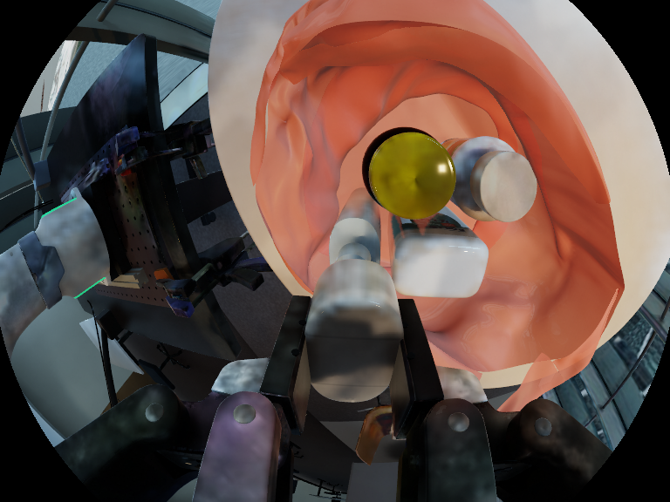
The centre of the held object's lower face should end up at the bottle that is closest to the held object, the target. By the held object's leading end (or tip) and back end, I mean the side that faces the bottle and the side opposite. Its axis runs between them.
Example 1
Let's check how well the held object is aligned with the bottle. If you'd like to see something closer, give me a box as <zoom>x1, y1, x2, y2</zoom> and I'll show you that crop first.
<zoom>240, 210, 410, 380</zoom>
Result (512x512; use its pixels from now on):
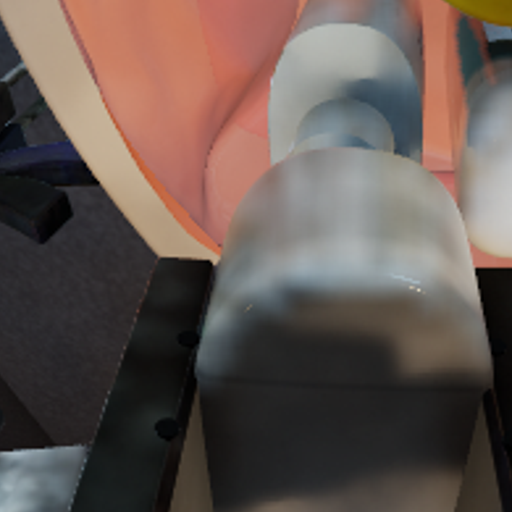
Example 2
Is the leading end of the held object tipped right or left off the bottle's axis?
left
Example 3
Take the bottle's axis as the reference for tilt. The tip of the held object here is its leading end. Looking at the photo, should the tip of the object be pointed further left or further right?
It should be pointed further right.
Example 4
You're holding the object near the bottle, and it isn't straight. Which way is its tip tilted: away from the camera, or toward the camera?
away
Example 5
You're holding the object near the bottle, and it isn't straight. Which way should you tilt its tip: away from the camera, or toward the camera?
toward
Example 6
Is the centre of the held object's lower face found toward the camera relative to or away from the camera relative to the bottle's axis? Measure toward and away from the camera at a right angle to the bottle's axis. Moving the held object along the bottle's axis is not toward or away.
toward
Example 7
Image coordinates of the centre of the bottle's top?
[336, 182]
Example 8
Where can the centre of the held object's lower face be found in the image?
[341, 325]
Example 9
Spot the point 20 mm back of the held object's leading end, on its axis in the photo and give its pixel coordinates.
[337, 460]
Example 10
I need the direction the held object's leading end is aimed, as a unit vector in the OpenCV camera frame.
[0.07, -0.40, 0.91]
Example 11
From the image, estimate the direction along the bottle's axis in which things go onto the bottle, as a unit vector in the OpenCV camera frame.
[0.16, -0.42, 0.89]
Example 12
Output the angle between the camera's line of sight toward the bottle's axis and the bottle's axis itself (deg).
30°
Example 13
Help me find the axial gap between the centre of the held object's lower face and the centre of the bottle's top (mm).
39 mm
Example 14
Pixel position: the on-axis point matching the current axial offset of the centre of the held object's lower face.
[301, 343]
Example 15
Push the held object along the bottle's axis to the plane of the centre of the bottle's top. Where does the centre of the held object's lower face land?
[365, 166]
